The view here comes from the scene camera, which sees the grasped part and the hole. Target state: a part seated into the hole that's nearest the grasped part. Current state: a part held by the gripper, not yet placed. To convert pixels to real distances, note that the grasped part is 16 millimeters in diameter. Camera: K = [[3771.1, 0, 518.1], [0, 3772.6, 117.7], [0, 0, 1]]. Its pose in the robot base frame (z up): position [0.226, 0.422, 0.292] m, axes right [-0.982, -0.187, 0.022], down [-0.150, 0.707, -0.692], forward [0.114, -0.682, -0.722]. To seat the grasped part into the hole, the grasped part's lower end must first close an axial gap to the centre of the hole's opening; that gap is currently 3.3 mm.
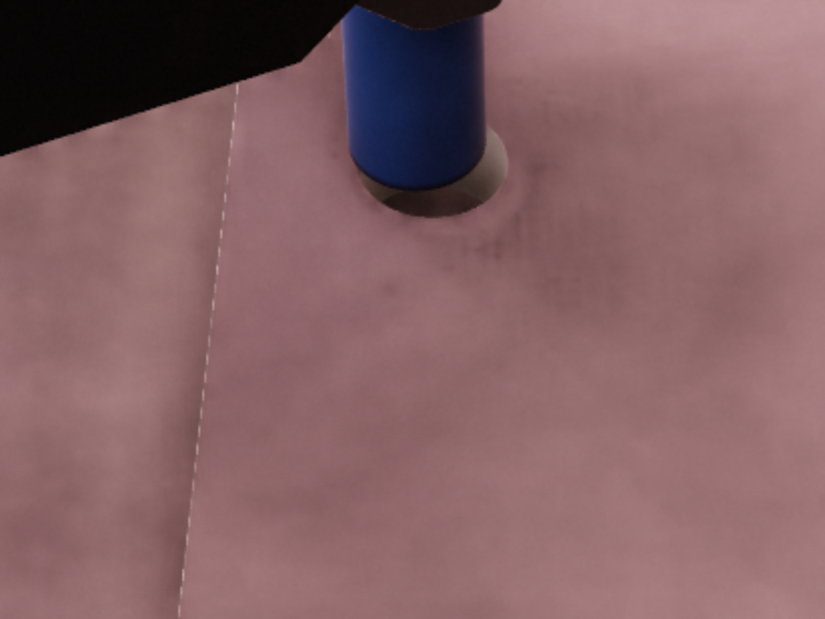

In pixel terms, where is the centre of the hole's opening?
(432, 161)
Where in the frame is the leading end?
(417, 143)
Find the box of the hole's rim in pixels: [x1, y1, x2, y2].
[358, 108, 507, 216]
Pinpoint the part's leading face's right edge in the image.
(486, 142)
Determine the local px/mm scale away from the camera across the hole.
6.3
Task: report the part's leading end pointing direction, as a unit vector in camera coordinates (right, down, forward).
[0.01, 0.68, 0.73]
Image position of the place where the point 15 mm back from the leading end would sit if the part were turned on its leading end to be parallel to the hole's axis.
(417, 51)
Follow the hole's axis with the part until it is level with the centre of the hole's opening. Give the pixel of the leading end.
(417, 162)
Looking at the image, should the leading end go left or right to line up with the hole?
Right
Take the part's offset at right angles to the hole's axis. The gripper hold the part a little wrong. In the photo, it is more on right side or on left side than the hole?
Left side
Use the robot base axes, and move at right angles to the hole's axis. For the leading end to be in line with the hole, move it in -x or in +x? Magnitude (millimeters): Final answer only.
-x, 1.7 mm
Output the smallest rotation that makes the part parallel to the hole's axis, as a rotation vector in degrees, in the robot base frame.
[1, -1, 0]
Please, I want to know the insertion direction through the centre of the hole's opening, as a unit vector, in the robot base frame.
[0.00, 0.00, -1.00]
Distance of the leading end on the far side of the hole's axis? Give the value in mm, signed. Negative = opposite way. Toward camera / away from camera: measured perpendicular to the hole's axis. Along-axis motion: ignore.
-0.1
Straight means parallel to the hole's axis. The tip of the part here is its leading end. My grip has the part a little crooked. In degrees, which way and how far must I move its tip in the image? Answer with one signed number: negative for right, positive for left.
2°
